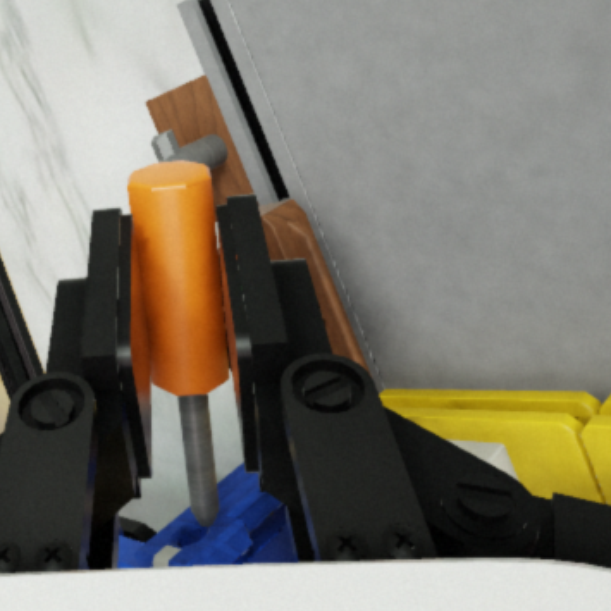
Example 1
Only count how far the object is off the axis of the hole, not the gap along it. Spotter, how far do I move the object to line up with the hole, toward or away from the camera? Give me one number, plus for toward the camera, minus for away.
-4.4 mm

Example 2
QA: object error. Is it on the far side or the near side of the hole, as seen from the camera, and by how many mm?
Near side, 4.4 mm

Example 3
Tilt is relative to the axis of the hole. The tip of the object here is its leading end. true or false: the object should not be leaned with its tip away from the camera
true

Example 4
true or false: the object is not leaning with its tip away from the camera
false

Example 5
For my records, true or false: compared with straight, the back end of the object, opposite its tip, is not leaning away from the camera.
True

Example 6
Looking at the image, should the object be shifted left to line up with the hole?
Yes

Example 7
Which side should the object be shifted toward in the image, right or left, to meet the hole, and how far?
Left, 4.2 mm

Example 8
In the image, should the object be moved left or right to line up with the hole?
Left

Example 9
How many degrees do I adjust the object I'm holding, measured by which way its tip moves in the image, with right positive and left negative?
13°

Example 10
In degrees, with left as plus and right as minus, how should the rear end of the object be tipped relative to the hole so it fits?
+13°

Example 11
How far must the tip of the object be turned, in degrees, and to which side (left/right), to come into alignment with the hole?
13 degrees, right
